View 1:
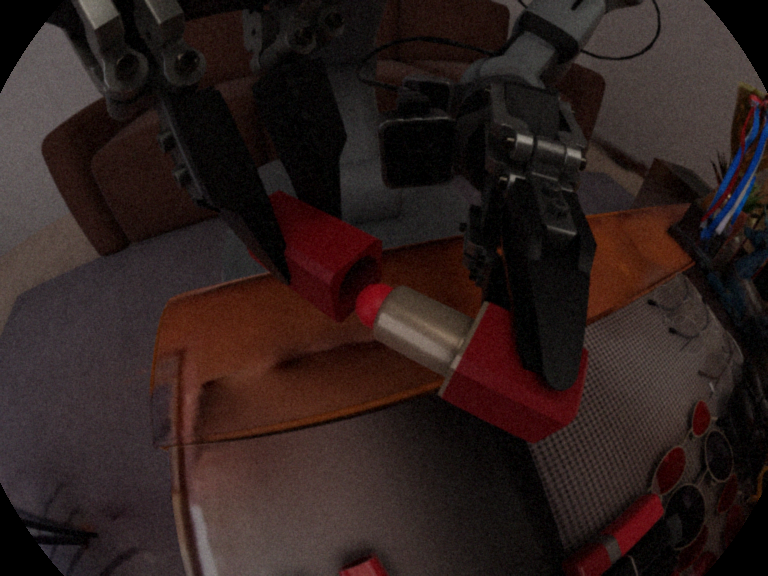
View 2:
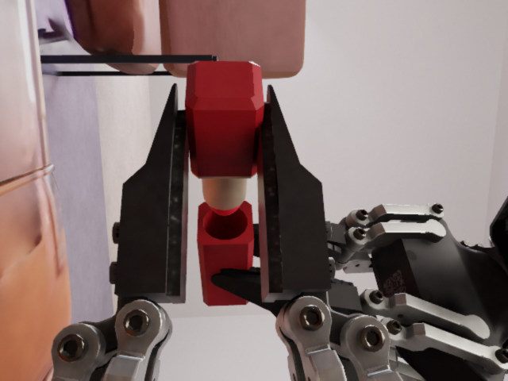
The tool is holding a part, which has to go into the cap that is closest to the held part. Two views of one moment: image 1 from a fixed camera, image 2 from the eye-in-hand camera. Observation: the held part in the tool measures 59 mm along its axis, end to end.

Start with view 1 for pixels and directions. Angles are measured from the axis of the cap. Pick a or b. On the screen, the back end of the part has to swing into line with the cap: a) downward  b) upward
a
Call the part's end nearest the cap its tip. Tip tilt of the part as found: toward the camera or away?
As found, the tip is tilted 1.8° toward the camera.
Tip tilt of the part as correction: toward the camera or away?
As correction, the tip should be tilted 1.8° away from the camera.
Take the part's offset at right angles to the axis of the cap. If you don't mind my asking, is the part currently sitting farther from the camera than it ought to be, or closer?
closer
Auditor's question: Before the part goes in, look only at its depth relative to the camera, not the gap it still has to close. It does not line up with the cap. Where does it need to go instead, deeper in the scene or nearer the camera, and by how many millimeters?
Deeper in the scene, 1.7 mm
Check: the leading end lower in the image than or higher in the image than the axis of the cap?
Lower
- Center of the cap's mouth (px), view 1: (358, 282)
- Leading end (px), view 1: (360, 297)
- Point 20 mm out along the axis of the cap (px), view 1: (419, 319)
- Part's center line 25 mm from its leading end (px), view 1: (445, 340)
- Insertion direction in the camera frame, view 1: [-0.79, -0.48, 0.39]
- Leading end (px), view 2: (224, 208)
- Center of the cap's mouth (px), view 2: (225, 221)
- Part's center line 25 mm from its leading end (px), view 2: (224, 163)
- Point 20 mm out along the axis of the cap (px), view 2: (224, 184)
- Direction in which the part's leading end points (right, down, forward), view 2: [-0.05, 0.62, 0.79]
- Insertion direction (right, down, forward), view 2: [-0.03, 0.68, 0.73]
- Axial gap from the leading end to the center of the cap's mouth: 3.7 mm
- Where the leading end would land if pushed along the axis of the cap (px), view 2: (224, 214)
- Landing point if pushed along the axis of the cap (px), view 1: (350, 290)
